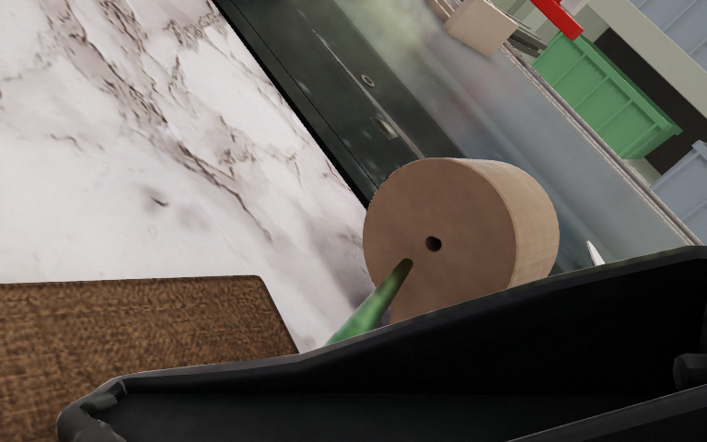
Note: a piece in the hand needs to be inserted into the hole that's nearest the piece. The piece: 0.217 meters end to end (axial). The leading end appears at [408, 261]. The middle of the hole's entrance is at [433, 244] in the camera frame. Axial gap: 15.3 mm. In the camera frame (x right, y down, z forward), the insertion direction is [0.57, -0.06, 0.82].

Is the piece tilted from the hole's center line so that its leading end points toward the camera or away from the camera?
away
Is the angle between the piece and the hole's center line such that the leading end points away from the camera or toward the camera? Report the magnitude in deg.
away, 12.6°
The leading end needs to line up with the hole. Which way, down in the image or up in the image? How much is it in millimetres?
up, 2.9 mm
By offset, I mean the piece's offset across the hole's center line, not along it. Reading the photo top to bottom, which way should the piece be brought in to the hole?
Toward the top
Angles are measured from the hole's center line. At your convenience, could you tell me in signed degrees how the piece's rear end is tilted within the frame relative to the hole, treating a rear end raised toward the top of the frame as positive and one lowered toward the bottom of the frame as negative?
-15.1°
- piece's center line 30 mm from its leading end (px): [374, 310]
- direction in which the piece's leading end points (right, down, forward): [0.31, -0.27, 0.91]
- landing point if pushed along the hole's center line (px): [436, 254]
